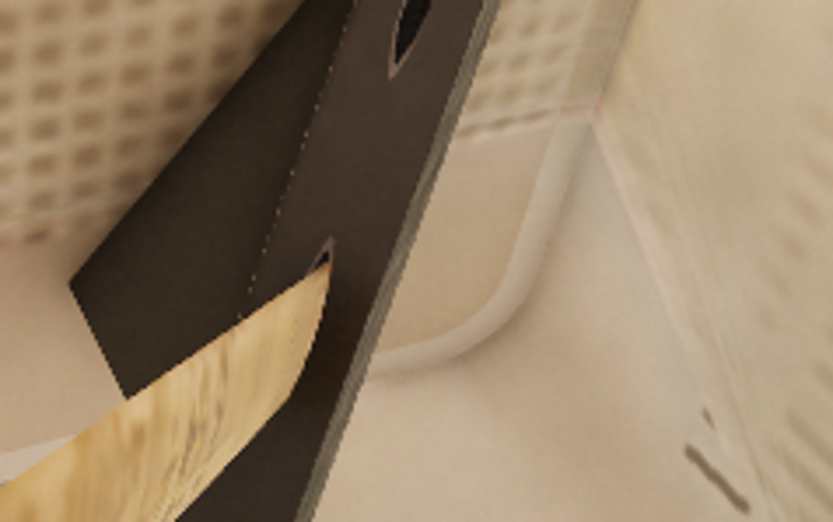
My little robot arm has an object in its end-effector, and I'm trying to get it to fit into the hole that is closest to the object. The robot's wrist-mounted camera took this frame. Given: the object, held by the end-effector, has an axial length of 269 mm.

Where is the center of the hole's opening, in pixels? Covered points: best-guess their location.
[302, 322]
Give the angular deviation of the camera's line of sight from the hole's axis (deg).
16
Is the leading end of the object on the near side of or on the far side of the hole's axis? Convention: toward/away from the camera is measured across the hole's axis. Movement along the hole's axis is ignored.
near side
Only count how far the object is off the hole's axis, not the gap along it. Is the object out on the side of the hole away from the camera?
No
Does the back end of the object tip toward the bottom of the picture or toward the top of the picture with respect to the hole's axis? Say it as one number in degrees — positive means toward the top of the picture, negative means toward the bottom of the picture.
-9
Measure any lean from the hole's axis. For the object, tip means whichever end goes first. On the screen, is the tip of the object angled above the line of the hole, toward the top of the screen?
Yes
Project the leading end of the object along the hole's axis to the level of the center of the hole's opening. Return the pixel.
[314, 331]
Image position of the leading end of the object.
[308, 331]
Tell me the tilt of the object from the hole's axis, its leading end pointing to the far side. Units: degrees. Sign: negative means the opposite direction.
+8
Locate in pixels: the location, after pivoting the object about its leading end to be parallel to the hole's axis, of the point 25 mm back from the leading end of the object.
[275, 327]
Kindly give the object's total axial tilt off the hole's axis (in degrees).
12
